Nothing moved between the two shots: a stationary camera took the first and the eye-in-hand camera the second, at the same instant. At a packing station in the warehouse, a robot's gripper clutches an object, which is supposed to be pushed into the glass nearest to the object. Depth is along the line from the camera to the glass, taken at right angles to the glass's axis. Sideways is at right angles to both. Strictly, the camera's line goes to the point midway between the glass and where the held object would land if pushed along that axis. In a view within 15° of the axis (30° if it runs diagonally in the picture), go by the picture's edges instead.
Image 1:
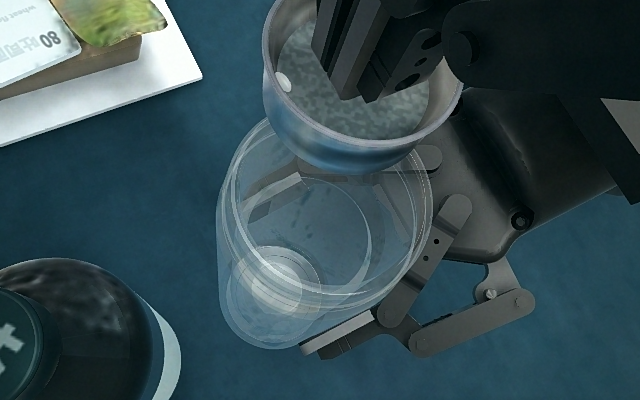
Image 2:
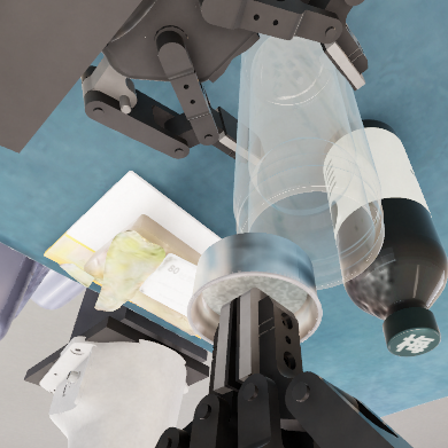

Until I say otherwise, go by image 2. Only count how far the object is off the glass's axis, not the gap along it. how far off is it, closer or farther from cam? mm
farther, 2.5 mm

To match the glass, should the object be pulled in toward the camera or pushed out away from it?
Pulled in

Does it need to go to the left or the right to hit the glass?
right
